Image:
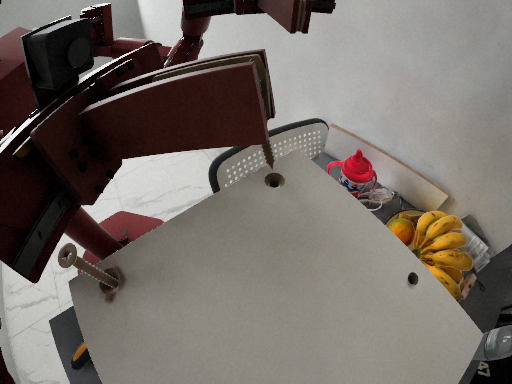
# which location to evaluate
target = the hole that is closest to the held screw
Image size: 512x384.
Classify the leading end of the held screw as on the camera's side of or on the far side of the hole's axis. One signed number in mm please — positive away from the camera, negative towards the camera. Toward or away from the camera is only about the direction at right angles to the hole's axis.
4.8
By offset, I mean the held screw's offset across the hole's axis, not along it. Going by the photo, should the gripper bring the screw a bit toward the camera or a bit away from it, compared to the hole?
A bit toward the camera, 4.8 mm.
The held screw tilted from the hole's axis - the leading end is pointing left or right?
right
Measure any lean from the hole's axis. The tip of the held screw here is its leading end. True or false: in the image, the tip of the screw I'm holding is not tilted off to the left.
True
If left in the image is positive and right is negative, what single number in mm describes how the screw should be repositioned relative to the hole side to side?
-1.1 mm
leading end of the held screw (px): [272, 169]
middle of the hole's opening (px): [274, 180]
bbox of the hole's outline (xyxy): [266, 173, 283, 187]
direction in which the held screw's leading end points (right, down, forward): [0.24, 0.62, 0.75]
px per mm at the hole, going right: 2.7
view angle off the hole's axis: 40.0°
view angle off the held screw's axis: 46.0°
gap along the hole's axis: 0.7 mm
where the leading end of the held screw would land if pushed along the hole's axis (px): [272, 170]
